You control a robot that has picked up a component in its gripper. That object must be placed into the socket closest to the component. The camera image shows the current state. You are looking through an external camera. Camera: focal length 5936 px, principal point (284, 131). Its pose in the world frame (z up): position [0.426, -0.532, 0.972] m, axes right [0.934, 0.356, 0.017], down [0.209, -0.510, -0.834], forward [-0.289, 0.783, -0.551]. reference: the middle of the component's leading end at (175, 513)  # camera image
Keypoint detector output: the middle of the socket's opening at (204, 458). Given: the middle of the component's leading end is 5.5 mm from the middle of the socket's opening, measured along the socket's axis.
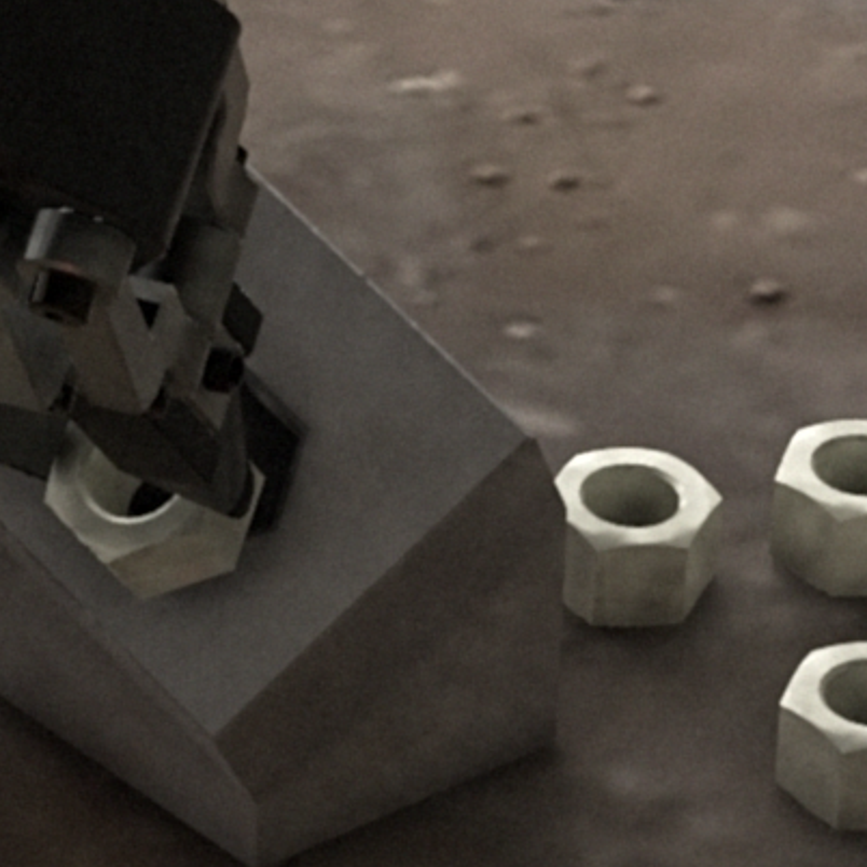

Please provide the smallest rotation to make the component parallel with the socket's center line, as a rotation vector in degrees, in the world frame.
[1, 6, 4]
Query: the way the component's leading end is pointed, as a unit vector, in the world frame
[0.13, 0.56, -0.82]
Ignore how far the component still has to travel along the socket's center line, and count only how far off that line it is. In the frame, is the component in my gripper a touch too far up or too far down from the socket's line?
down
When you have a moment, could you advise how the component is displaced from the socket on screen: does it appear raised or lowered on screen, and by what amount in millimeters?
Lowered, 8.4 mm
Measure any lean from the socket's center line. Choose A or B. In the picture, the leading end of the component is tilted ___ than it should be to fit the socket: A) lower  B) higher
A
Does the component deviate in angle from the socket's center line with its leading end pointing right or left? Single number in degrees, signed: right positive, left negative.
7
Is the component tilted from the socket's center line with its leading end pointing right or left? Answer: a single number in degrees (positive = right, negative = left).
7
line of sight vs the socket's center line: 23°
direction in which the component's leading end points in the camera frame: [0.31, 0.42, 0.85]
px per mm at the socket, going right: 8.5
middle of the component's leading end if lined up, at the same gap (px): (194, 442)
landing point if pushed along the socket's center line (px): (186, 528)
